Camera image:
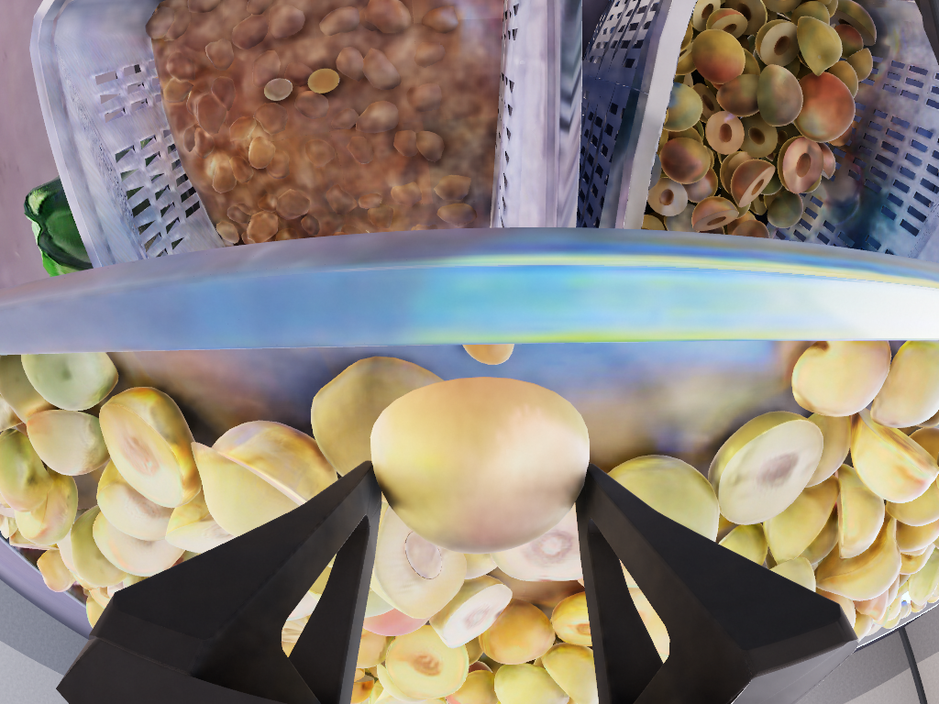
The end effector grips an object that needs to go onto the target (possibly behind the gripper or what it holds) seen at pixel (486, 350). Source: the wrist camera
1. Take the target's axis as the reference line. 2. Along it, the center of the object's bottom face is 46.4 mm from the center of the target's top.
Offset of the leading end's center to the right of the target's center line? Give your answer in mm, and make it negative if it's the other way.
-1.9
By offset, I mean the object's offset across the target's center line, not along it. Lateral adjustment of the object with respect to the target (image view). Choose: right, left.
Right
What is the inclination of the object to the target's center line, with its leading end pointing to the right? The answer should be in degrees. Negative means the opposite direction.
0
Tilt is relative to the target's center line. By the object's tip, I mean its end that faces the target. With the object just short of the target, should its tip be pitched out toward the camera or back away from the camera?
Back away from the camera
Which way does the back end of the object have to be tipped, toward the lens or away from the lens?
Toward the lens
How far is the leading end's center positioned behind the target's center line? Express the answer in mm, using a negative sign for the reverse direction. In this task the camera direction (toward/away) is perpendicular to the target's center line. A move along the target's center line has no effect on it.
-3.9
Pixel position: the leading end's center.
(481, 451)
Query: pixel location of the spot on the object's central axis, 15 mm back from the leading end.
(481, 503)
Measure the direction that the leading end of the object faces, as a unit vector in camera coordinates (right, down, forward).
[0.02, -0.68, 0.73]
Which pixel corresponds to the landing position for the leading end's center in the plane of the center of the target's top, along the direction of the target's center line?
(481, 341)
